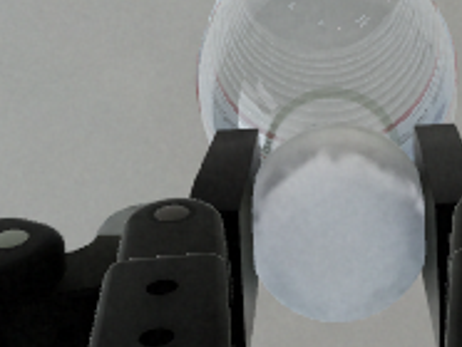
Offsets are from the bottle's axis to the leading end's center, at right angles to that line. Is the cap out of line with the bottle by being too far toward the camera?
Yes

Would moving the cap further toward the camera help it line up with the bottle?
No

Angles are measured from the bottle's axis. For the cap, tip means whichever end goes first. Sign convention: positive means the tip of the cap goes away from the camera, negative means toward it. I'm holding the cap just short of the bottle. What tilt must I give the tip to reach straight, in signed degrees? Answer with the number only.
-4

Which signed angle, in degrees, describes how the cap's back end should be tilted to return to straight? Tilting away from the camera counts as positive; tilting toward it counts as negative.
+4°

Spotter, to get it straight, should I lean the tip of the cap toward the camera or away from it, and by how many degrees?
Toward the camera, 4°
